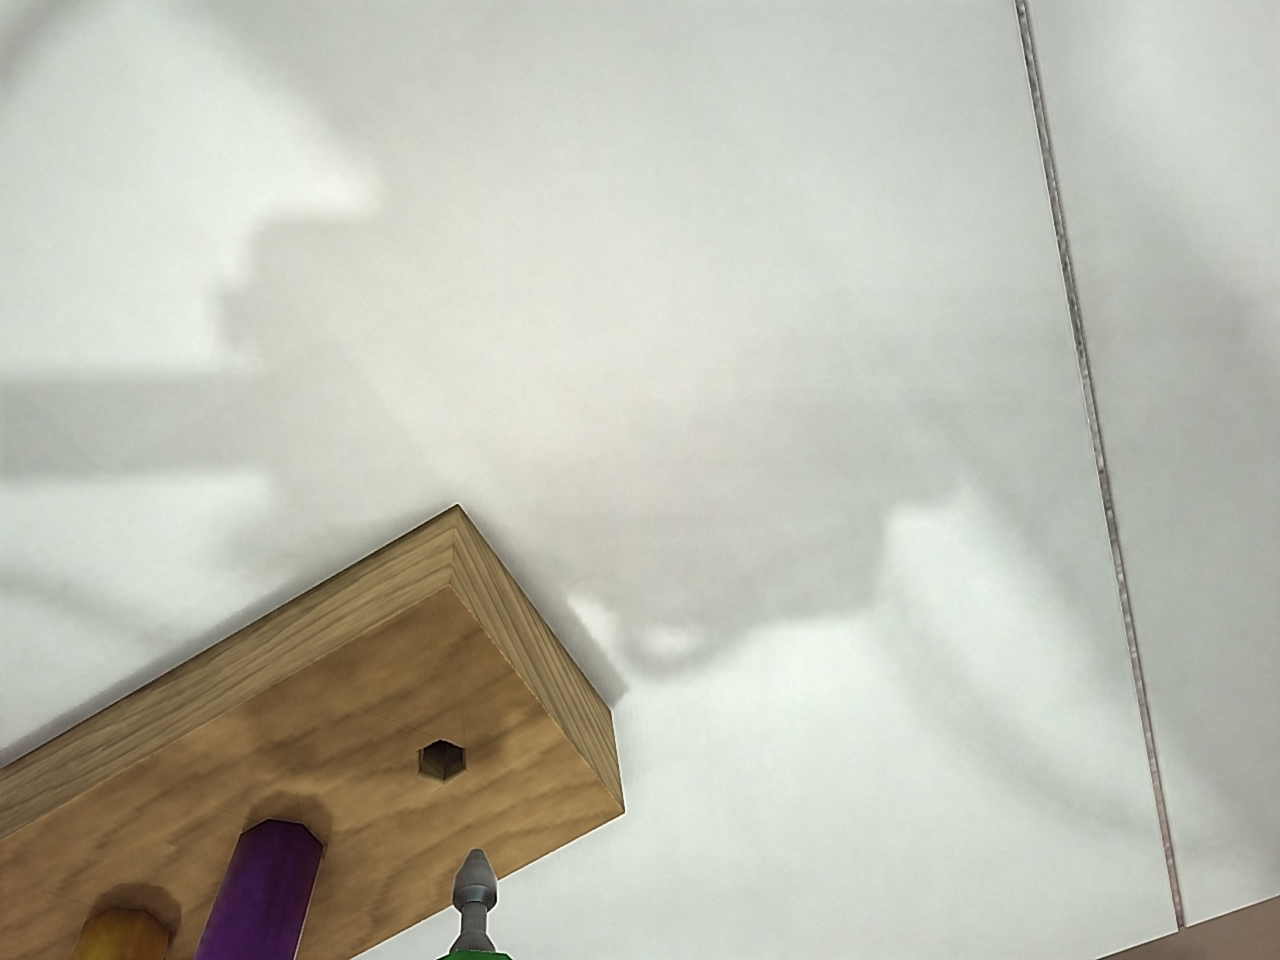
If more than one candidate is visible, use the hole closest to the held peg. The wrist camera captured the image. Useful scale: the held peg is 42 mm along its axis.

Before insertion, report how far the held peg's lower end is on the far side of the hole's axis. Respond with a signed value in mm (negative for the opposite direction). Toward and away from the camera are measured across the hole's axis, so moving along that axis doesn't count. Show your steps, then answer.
Leading end at [476, 852], hole at [441, 761]
Gap along the axis ≈ 26.1 mm
Pushed straight in, it lands at [482, 709]
Its miss has a component of 54.0 px nearer to the camera
Scale that way ≈ 6.22 px/mm
Offset = 54.0 / 6.22 = 8.7 mm
Answer: -8.7

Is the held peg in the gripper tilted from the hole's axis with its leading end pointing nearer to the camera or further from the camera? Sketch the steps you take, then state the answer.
If it were straight, the held peg would be seen about 43° from end-on
It's seen about 49° from end-on
Its back end leans 49 - 43 = 6° further from the camera, so its leading end points nearer to the camera
Answer: Nearer

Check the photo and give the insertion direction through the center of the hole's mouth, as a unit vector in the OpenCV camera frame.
[-0.11, -0.40, 0.91]

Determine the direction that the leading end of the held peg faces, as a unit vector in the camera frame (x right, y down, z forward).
[-0.10, -0.50, 0.86]

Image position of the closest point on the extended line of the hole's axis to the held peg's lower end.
[427, 912]
